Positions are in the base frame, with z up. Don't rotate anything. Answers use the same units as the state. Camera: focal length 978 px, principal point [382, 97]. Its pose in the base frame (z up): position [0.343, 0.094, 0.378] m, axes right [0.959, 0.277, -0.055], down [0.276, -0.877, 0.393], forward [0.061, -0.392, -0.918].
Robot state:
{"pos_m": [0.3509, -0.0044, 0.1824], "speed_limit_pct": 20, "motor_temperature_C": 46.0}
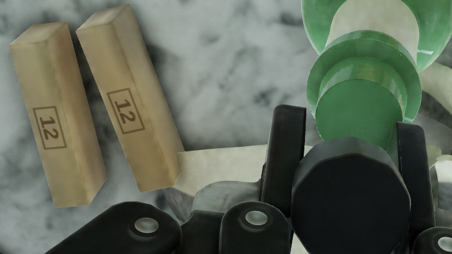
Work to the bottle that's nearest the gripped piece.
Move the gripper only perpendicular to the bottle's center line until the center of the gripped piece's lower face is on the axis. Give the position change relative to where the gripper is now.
[-0.0004, 0.0017, 0.0000]
